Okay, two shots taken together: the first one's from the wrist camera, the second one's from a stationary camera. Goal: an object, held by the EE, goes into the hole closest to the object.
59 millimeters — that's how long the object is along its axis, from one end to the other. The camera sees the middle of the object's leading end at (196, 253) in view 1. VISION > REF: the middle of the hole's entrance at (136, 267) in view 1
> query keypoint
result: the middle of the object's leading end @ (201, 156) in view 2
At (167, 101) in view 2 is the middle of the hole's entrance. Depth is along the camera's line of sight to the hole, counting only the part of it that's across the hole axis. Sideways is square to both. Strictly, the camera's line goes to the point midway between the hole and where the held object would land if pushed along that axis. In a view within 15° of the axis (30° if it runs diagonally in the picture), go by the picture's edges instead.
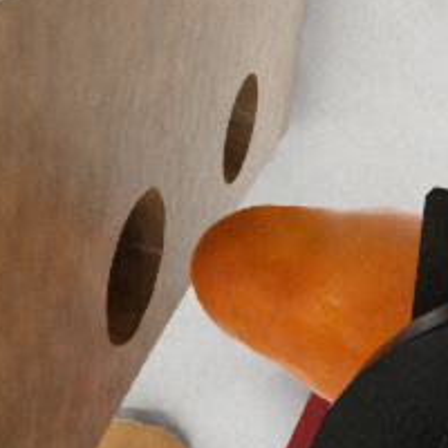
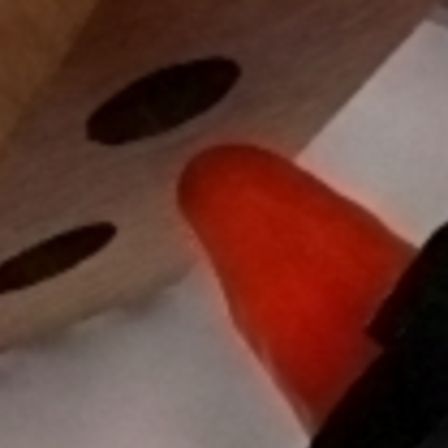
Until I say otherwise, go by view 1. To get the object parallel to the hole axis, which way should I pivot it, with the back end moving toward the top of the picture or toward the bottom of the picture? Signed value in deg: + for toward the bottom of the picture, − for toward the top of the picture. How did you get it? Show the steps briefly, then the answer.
Leading end at (196, 253)
20 mm back along its center line: (352, 305)
If it were straight, that would be at (359, 291)
The difference has a component of 14.8 px toward the bottom of the picture
At about 8.72 px/mm, that's 14.8 / 8.72 = 1.7 mm
Its back end leans asin(1.7 / 20) = 5° that way, so its leading end points toward the top of the picture
=> -5
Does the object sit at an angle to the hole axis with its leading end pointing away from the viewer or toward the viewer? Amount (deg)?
9 degrees away
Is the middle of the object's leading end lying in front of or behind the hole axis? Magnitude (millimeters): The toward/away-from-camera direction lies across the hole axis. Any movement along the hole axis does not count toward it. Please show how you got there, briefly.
View 1: leading end at (196, 253), hole at (136, 267)
View 2: leading end at (201, 156), hole at (167, 101)
Let g be the gap along the axis, d the offset away from view 1's camera, and s the offset downward in view 1
s ≈ -3.2 mm
In view 1 it looks 6.6 mm out along the axis: 0.95 g + 0.31 d + 0.01 s = 6.6
In view 2 it looks -0.6 mm across the axis (right is positive): -0.95 d - 0.32 s = -0.6
Solving: g = 6.4 mm, d = 1.7 mm
=> 1.7 mm behind
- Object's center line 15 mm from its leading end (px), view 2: (287, 246)
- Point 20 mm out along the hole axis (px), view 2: (272, 240)
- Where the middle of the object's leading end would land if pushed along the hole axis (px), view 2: (168, 112)
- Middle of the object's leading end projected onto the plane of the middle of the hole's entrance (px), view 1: (147, 242)
